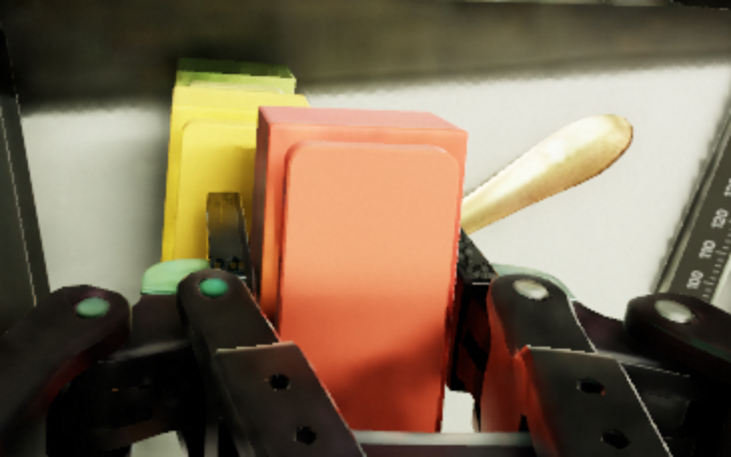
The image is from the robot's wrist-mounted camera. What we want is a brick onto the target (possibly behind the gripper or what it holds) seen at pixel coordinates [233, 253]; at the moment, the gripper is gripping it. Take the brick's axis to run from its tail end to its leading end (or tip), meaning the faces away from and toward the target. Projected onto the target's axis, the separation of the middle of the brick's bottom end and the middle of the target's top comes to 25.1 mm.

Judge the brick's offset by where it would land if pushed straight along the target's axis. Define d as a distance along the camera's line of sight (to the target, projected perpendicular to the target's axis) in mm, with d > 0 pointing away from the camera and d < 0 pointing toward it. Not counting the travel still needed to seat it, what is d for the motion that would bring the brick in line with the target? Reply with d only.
3.2

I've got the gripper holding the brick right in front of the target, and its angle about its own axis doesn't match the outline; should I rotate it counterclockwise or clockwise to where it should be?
Rotate it 2° clockwise.

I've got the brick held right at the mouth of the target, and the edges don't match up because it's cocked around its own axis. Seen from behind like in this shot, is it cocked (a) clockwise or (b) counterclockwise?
b

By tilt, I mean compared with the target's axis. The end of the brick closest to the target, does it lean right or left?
It leans left.

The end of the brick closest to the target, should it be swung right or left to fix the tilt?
It should be swung right.

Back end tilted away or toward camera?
toward

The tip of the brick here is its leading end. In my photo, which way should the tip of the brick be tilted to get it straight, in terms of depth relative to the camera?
Toward the camera

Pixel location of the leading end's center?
(333, 273)

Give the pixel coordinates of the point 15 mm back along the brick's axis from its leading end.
(350, 306)

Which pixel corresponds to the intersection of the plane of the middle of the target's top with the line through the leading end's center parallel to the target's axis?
(314, 222)
